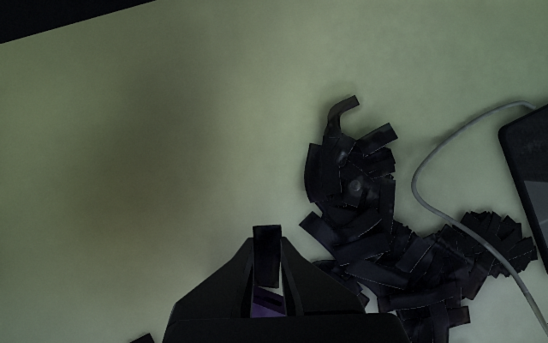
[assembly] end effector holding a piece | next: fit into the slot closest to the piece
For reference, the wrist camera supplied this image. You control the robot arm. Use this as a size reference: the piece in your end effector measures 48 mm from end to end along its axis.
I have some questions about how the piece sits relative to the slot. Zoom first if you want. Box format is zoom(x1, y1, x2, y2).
zoom(210, 200, 340, 330)
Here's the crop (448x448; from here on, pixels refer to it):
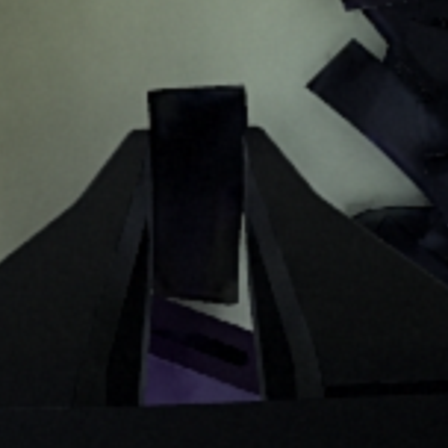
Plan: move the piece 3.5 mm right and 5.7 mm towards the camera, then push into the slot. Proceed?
Not yet. Tilt the piece's tail end 12° right and 9° away from the camera, pivoting on its leading end. Then make that move, and push it straight in.
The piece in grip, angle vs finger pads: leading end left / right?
Left
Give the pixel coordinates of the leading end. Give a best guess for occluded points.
[195, 300]
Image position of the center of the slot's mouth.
[200, 342]
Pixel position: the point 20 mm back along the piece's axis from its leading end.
[199, 218]
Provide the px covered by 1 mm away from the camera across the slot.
4.3
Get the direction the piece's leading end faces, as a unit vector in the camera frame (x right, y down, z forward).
[-0.04, 0.88, 0.48]
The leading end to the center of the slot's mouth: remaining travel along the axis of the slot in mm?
2.9 mm
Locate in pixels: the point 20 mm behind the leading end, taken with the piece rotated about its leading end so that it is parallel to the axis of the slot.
[228, 214]
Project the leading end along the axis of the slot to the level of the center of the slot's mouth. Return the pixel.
[190, 312]
